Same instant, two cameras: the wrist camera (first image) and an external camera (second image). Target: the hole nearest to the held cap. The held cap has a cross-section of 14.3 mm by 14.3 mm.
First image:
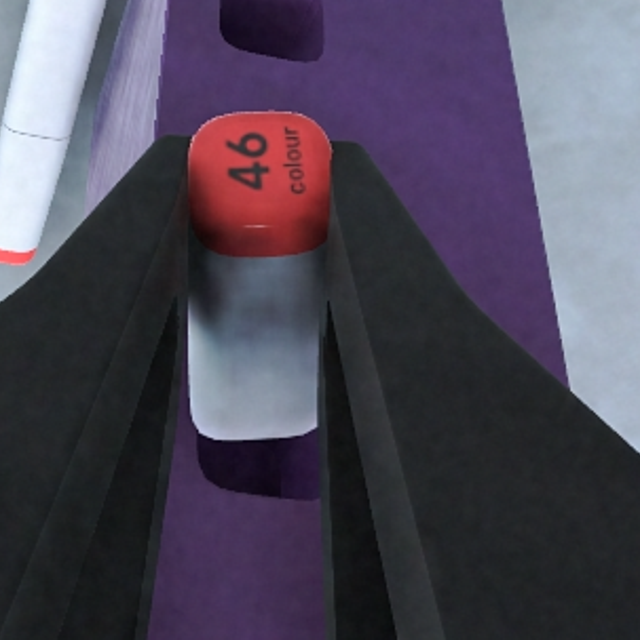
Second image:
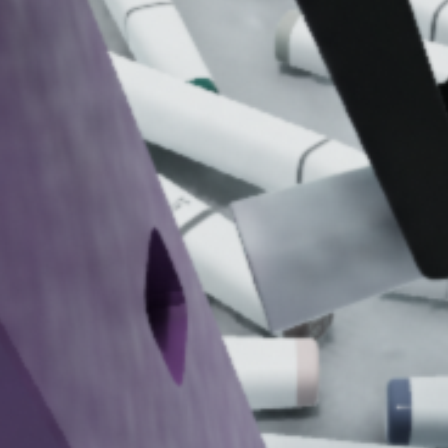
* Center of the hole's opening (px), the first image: [267, 423]
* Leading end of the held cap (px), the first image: [254, 376]
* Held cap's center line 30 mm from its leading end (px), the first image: [259, 211]
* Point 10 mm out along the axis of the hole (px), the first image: [293, 385]
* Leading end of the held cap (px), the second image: [249, 269]
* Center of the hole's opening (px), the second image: [167, 306]
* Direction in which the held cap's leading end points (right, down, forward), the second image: [-0.94, 0.31, -0.14]
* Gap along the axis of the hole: 10 mm
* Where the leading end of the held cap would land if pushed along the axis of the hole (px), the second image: [169, 282]
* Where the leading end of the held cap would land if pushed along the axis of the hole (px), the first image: [230, 417]
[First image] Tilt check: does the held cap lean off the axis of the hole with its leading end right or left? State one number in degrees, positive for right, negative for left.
15
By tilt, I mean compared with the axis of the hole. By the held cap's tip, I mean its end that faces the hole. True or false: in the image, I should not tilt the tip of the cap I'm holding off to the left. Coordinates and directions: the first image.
False
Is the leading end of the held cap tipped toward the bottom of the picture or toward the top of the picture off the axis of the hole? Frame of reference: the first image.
Down
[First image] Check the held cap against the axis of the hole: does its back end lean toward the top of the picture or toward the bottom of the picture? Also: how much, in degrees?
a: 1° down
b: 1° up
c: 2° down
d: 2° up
d
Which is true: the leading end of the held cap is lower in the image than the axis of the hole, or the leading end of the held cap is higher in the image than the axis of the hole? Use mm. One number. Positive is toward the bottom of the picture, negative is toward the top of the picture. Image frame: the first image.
0
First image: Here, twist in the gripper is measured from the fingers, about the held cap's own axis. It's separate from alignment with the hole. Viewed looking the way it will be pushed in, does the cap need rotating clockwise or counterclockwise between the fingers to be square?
clockwise
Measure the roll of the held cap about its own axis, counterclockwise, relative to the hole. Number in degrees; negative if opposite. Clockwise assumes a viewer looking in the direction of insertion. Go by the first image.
5
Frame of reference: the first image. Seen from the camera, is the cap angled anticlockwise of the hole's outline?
Yes
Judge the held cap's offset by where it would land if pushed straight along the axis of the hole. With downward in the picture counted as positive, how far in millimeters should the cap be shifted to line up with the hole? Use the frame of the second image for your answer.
+3 mm
